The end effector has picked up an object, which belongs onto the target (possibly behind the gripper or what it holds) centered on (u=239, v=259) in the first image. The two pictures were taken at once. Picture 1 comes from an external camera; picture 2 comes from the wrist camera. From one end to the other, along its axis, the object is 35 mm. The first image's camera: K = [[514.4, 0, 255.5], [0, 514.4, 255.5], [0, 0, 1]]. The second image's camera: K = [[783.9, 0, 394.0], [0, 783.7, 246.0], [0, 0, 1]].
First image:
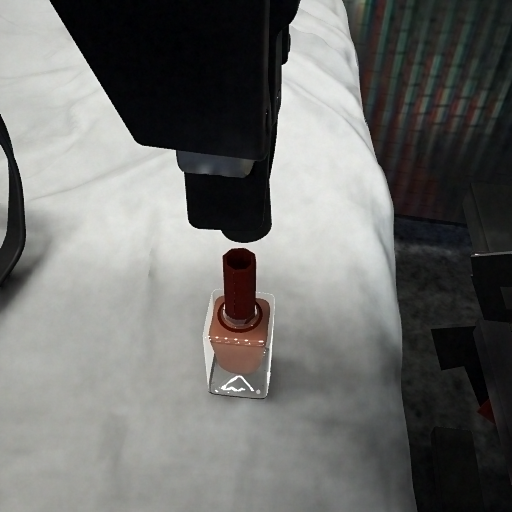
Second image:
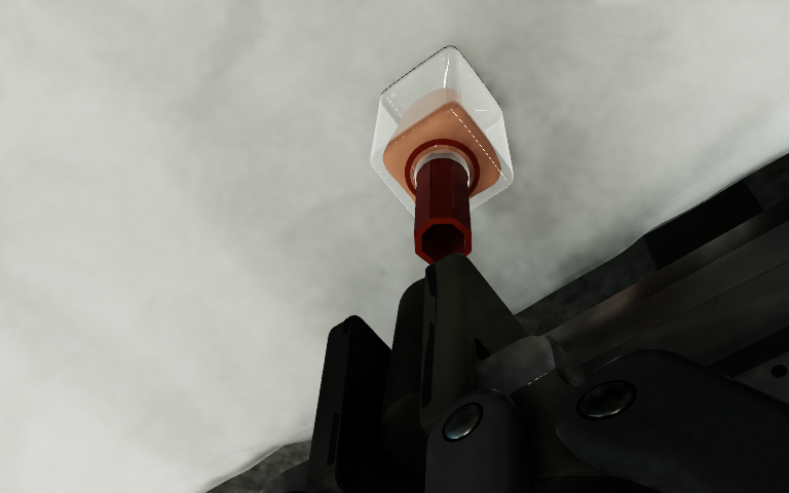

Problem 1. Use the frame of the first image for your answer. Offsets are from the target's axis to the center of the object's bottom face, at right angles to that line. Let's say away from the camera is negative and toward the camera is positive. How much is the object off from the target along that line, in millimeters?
+2.6 mm
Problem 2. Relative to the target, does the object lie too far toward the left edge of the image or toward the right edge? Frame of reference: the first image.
It lies too far toward the right edge.
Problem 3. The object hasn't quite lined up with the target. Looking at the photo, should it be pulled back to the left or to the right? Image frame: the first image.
It should be pulled back to the left.
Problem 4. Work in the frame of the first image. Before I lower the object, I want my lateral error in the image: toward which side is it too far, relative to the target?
The right.
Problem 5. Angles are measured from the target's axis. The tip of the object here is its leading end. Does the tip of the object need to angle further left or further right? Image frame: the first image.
Further left
